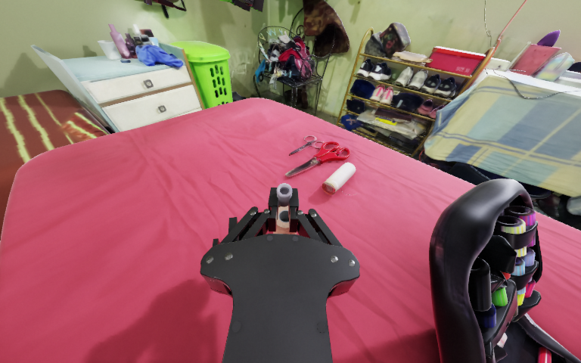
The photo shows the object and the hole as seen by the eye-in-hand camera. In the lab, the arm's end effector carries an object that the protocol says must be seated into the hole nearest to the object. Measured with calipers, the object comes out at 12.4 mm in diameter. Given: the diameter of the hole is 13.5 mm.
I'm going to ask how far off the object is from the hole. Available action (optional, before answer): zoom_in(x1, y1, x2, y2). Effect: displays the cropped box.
zoom_in(230, 140, 330, 240)
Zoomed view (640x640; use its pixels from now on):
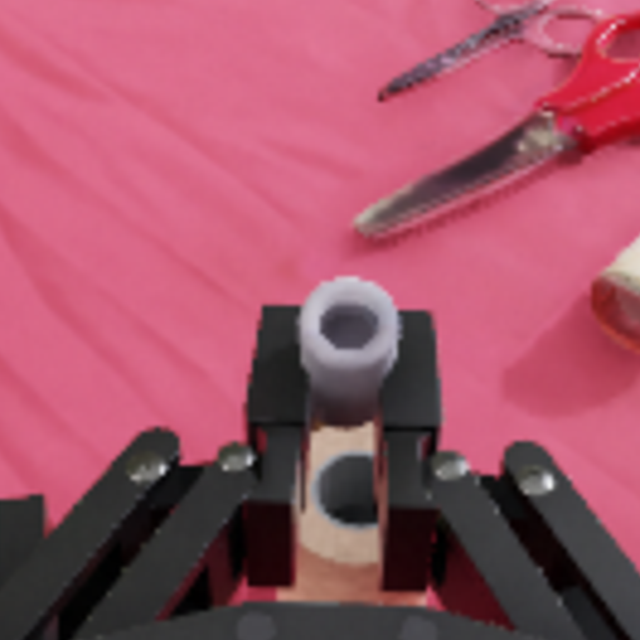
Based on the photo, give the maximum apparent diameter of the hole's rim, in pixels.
84 px
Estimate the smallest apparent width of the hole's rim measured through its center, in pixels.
71 px
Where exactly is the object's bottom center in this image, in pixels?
(346, 389)
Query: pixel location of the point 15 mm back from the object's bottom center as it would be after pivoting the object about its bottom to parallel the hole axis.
(349, 318)
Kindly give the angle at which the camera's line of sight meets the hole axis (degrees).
34°
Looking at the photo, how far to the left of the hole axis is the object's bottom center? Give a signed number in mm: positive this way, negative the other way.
2.5
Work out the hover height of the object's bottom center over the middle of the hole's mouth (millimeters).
24.4 mm
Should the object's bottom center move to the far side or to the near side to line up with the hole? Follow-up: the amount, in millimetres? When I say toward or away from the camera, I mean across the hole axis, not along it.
Near side, 0.2 mm
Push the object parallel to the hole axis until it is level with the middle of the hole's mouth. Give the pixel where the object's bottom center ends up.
(342, 487)
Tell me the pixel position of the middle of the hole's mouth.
(358, 489)
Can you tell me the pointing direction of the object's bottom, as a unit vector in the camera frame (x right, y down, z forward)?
[-0.05, 0.44, 0.90]
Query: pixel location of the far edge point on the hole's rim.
(359, 454)
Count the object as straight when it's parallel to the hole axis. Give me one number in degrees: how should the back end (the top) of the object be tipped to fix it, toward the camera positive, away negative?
-19°
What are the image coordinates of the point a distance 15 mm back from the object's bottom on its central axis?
(347, 350)
